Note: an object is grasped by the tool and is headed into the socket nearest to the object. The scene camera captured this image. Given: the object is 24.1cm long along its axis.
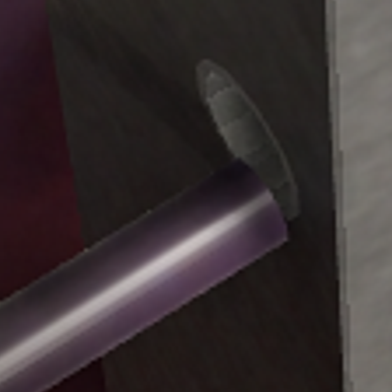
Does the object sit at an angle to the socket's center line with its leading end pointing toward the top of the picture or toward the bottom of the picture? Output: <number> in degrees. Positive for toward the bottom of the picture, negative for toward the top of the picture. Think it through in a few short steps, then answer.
Leading end at (261, 199)
20 mm back along its center line: (58, 332)
If it were straight, that would be at (52, 322)
The difference has a component of 12.2 px toward the bottom of the picture
At about 12.65 px/mm, that's 12.2 / 12.65 = 1.0 mm
Its back end leans asin(1.0 / 20) = 3° that way, so its leading end points toward the top of the picture
So: -3
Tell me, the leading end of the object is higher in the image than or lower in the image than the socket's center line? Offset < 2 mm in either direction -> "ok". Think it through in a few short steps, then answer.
Leading end at (261, 199), socket at (247, 139)
Gap along the axis ≈ 1.1 mm
Pushed straight in, it lands at (272, 192)
Its miss has a component of 57.9 px toward the bottom of the picture
Scale that way ≈ 12.44 px/mm
Offset = 57.9 / 12.44 = 4.7 mm
So: Lower
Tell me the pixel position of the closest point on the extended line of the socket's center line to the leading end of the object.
(235, 146)
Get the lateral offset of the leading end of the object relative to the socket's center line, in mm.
4.9 mm
